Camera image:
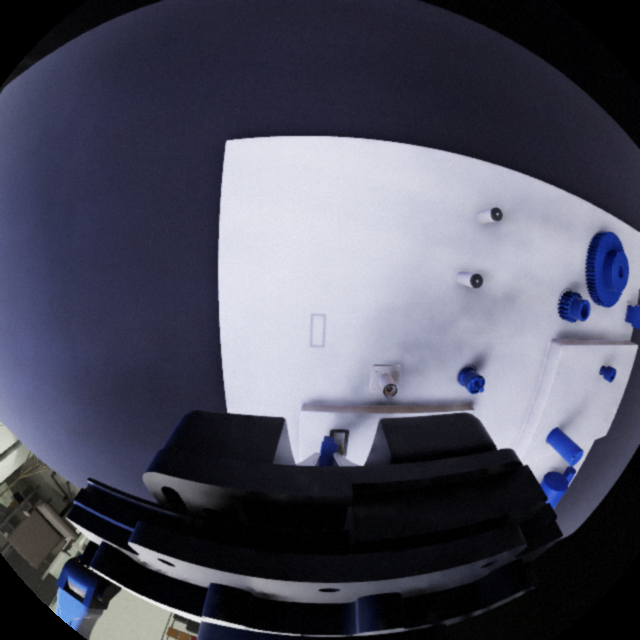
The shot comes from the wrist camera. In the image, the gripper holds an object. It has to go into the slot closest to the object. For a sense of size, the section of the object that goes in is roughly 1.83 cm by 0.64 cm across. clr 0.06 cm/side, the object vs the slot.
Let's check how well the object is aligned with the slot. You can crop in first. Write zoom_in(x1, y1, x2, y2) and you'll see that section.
zoom_in(260, 390, 360, 490)
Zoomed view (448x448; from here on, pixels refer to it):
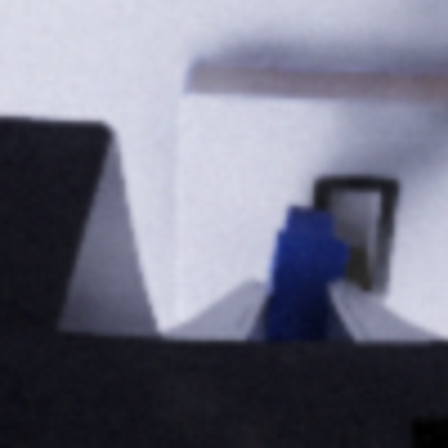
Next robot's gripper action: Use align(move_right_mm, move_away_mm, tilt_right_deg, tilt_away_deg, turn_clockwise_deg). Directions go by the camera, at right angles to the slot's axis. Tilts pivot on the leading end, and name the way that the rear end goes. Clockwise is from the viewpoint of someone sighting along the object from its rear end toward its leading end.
align(7.6, 0.5, 0, 8, -8)
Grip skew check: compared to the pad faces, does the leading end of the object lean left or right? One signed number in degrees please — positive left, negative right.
-1
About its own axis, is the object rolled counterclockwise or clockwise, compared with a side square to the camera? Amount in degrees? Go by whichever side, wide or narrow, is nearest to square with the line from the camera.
10° clockwise
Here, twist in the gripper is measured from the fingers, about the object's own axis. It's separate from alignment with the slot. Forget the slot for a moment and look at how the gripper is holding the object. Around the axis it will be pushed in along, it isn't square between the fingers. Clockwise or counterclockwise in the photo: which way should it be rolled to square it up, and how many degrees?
counterclockwise, 10 degrees
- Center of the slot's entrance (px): (350, 242)
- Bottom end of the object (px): (297, 261)
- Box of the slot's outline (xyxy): [320, 189, 383, 292]
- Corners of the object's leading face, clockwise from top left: (288, 204), (333, 211), (307, 315), (263, 308)
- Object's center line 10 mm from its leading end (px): (296, 300)
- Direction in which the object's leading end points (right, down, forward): [0.04, -0.10, 0.99]
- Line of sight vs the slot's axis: 40°
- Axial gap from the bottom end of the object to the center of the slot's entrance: 4.7 mm
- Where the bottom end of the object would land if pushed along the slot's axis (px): (298, 241)
